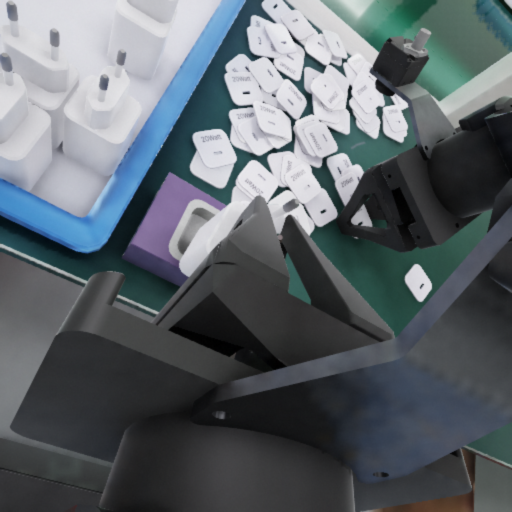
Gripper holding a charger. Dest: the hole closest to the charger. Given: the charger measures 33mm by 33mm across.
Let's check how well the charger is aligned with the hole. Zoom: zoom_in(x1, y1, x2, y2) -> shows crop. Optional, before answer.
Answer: zoom_in(90, 180, 320, 410)
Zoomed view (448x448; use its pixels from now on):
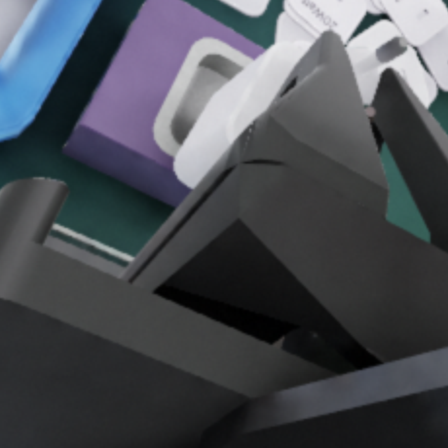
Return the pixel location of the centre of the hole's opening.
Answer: [233, 116]
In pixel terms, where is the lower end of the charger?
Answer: [240, 156]
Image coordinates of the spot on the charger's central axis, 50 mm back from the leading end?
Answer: [317, 114]
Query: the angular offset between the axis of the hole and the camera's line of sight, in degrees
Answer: 27 deg
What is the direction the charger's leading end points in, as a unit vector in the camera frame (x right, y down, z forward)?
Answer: [-0.47, 0.21, 0.86]
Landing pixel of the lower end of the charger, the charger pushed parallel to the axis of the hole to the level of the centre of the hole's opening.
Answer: [220, 169]
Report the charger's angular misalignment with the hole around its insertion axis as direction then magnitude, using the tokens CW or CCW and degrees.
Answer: CW 6
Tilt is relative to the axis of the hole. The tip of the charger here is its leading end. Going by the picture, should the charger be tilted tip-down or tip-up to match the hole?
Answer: tip-down
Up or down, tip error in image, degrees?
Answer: Up 2°
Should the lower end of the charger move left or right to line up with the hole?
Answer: Right
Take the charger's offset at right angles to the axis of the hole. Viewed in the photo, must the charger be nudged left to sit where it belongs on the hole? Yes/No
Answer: No
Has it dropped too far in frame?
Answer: Yes
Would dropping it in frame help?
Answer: No
